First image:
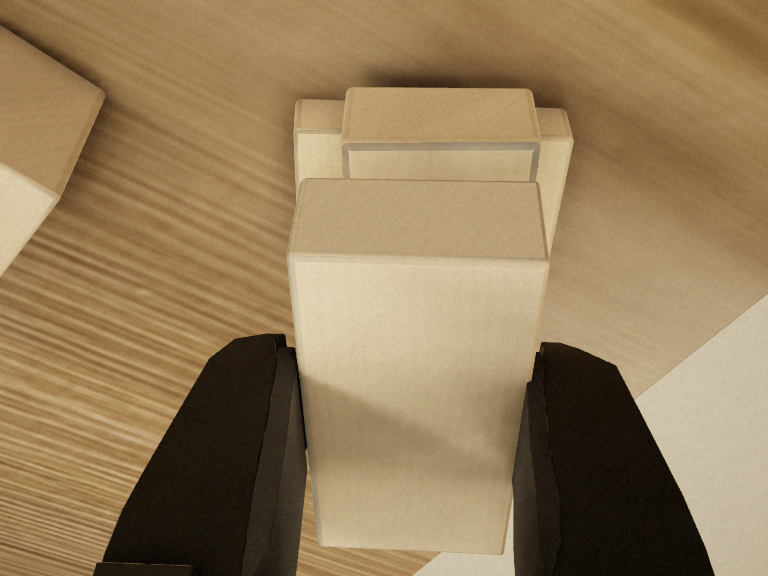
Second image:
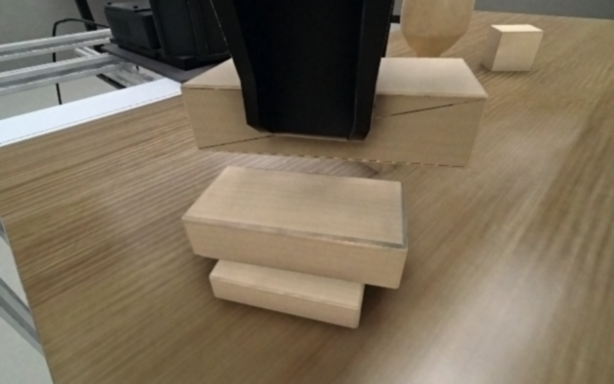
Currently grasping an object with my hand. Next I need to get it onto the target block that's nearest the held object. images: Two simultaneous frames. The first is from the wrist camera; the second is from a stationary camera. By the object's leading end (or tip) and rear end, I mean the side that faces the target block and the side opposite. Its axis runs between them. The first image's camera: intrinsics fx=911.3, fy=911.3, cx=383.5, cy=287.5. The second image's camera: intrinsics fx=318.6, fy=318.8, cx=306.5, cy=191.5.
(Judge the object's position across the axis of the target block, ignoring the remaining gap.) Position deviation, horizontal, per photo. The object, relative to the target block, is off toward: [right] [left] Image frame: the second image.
Right
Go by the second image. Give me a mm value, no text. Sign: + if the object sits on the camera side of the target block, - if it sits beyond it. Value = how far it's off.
-1.5
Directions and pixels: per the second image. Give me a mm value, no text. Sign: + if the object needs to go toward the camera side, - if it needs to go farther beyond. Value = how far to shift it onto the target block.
1.5
